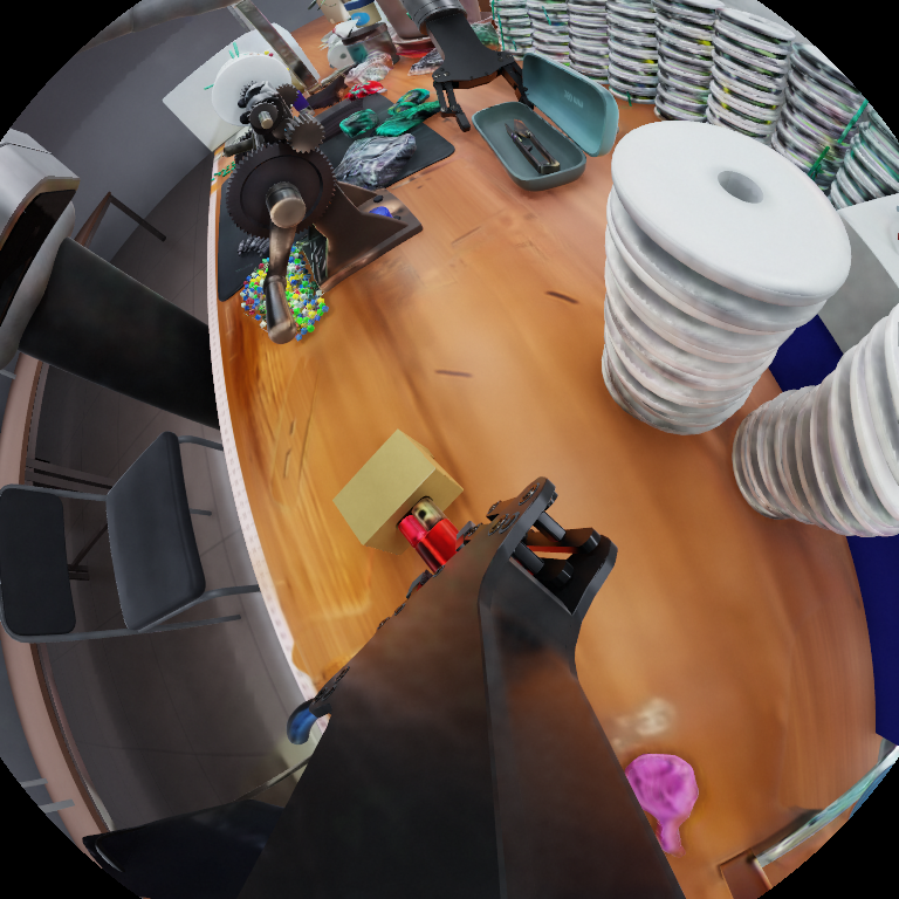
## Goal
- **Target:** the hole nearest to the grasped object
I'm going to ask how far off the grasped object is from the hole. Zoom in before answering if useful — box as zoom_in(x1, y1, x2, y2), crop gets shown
zoom_in(360, 470, 480, 590)
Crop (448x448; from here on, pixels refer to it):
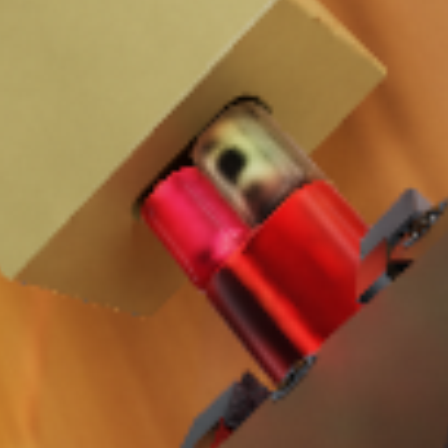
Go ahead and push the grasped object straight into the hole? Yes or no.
No. Swing the grasped object's tail end 7.3 deg further from the camera, pivoting on its leading end. Move the grasped object 2 mm further from the camera. Then slide it straight in.
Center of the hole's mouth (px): (202, 163)
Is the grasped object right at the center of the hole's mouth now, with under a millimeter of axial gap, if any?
Yes
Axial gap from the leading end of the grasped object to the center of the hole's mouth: 1 mm
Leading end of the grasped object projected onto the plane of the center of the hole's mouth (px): (197, 156)
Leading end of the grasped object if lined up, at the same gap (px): (206, 167)
